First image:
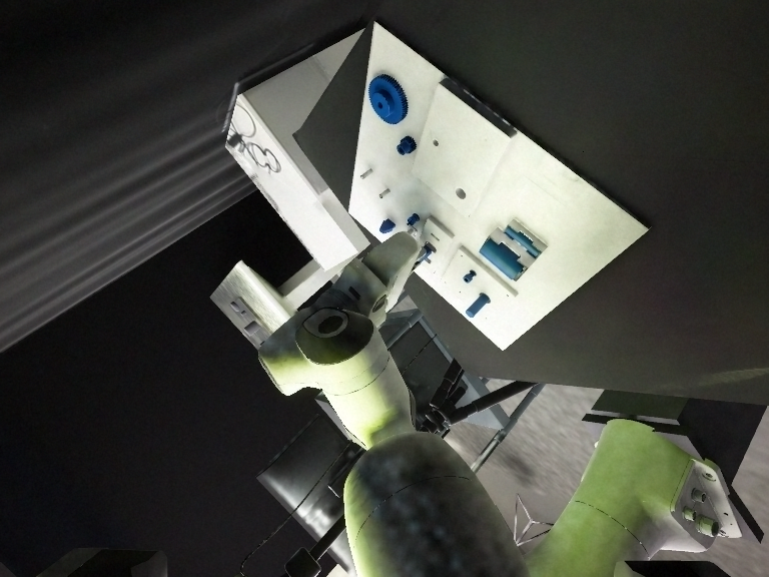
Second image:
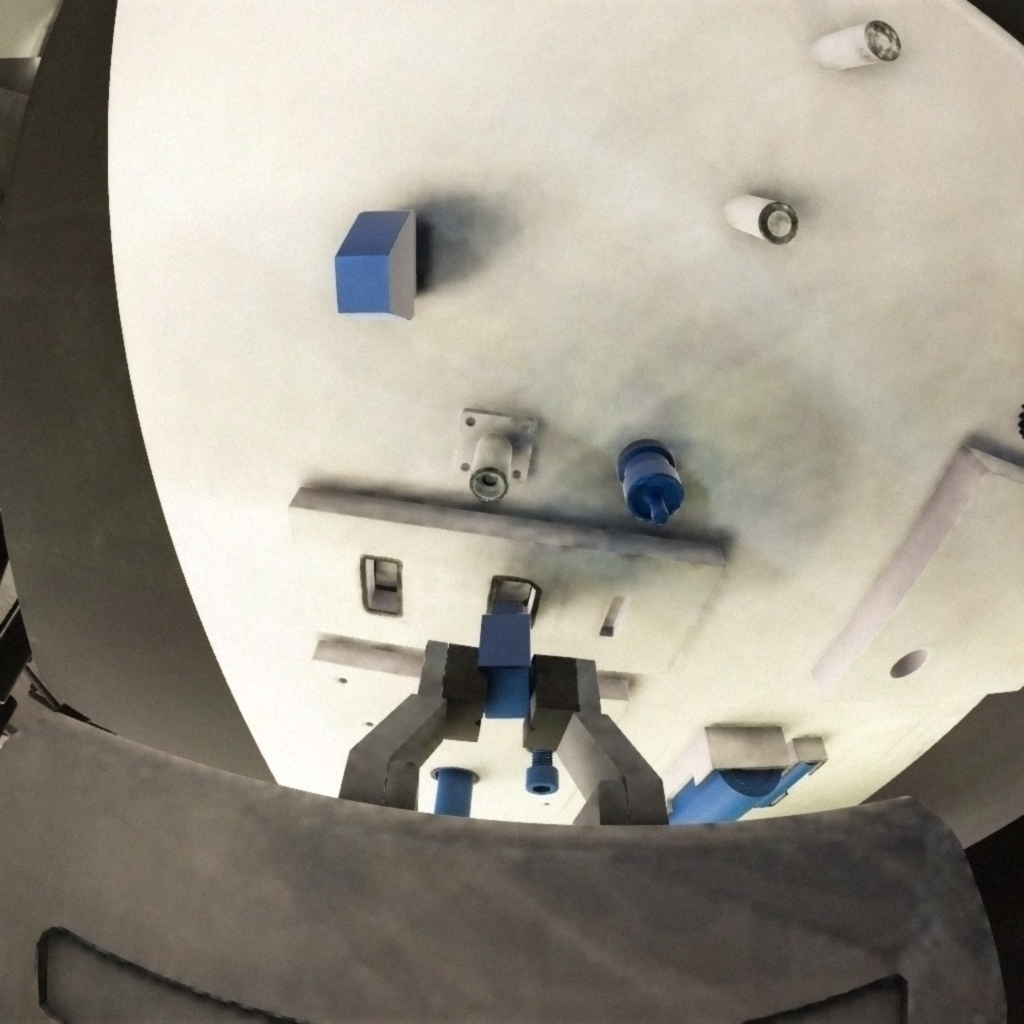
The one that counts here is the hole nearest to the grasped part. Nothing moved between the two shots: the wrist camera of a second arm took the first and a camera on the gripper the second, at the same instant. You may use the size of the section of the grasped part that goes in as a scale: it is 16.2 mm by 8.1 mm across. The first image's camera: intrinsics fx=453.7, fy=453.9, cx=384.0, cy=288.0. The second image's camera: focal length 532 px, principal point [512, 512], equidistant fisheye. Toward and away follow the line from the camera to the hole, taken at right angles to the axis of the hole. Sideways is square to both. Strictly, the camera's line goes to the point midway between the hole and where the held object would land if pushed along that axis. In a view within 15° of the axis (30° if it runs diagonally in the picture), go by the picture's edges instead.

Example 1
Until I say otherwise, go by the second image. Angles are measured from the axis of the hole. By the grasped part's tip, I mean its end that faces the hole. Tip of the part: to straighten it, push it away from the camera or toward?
Toward

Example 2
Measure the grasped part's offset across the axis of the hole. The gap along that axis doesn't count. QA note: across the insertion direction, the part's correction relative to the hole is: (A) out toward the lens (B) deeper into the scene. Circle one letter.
B

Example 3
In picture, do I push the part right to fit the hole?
Yes

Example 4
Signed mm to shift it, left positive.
-0.6 mm

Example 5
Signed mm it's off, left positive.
0.6 mm

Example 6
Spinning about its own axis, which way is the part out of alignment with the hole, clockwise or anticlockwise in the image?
It's out anticlockwise.

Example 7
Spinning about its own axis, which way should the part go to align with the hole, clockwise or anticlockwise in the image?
It should go clockwise.
